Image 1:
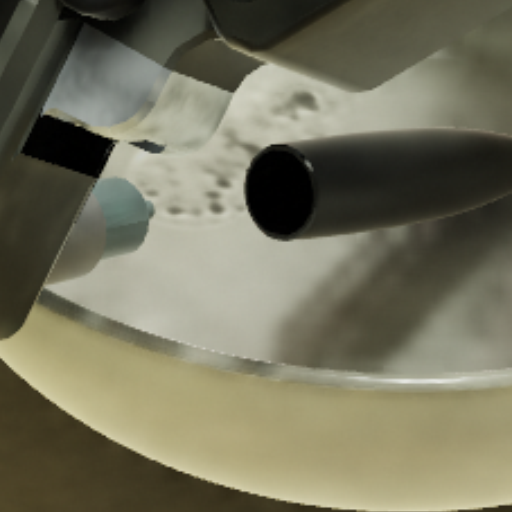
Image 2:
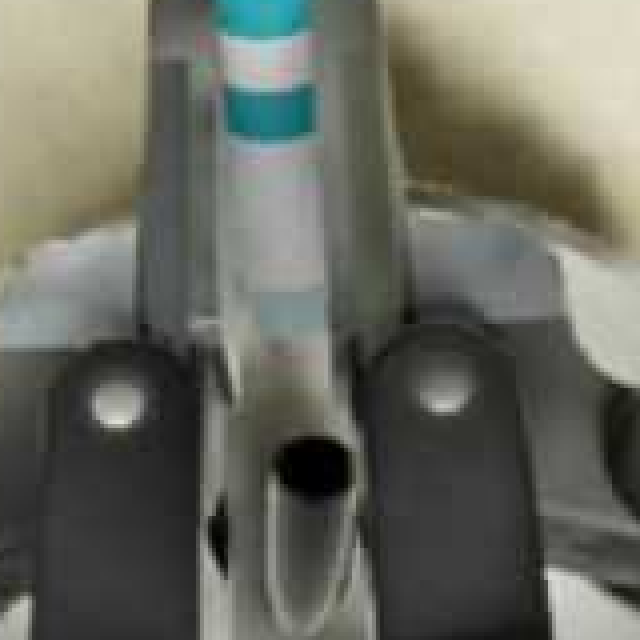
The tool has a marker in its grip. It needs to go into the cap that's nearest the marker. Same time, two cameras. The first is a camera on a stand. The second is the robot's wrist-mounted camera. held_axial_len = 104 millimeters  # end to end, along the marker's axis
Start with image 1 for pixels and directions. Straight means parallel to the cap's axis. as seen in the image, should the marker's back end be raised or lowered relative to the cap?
it should be raised.

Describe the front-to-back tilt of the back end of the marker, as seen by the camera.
Leaning toward the camera

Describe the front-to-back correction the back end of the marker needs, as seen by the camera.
Leaning away from the camera

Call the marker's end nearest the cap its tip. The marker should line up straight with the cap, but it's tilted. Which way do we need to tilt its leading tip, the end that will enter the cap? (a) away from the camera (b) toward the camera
b

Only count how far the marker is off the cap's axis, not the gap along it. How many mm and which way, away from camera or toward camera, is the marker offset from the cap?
5 mm toward the camera.

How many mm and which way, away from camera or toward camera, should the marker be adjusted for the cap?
5 mm away from the camera.
